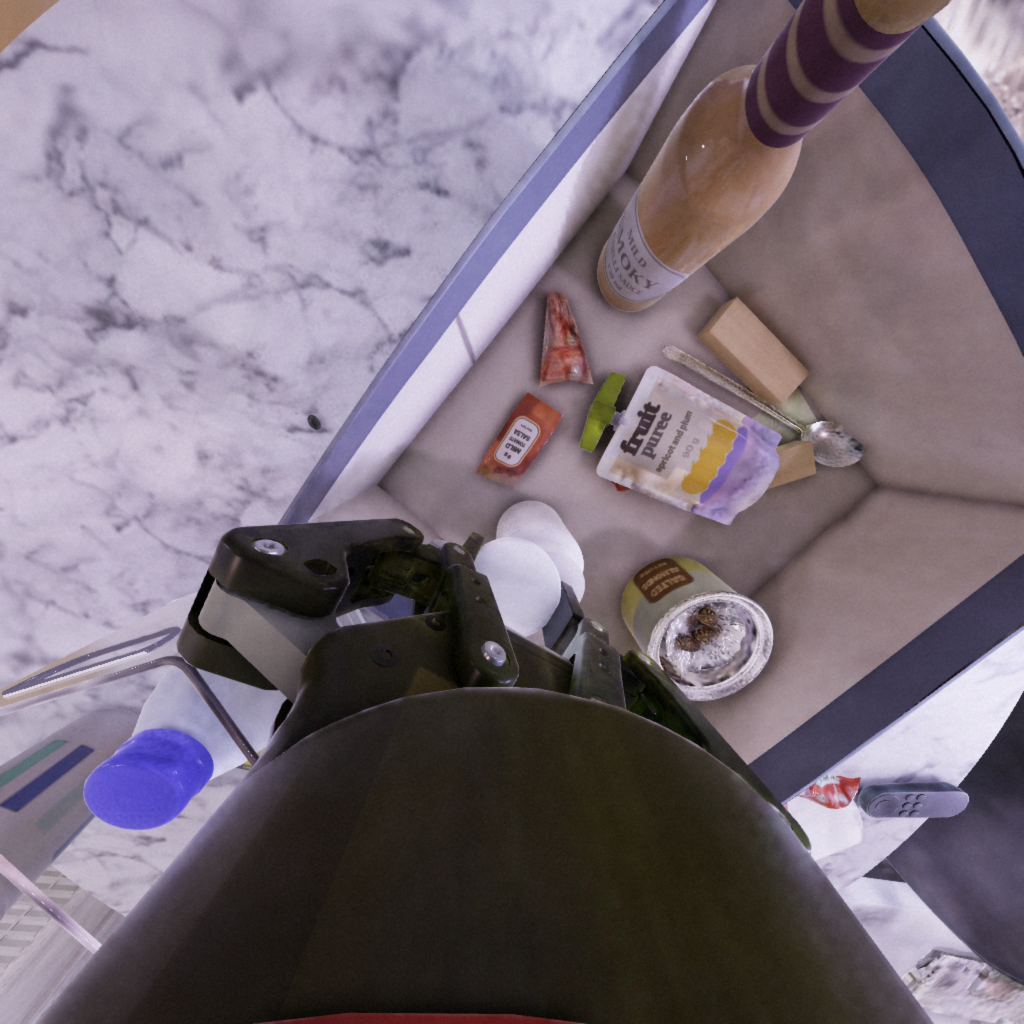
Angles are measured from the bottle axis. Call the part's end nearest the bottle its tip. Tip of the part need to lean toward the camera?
Yes
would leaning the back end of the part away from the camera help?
yes
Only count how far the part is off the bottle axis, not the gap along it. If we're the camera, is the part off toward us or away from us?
toward us
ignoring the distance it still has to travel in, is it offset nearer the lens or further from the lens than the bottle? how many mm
nearer the lens, 9.8 mm
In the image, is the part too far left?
Yes
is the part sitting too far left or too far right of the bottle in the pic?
too far left
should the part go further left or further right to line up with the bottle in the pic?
further right
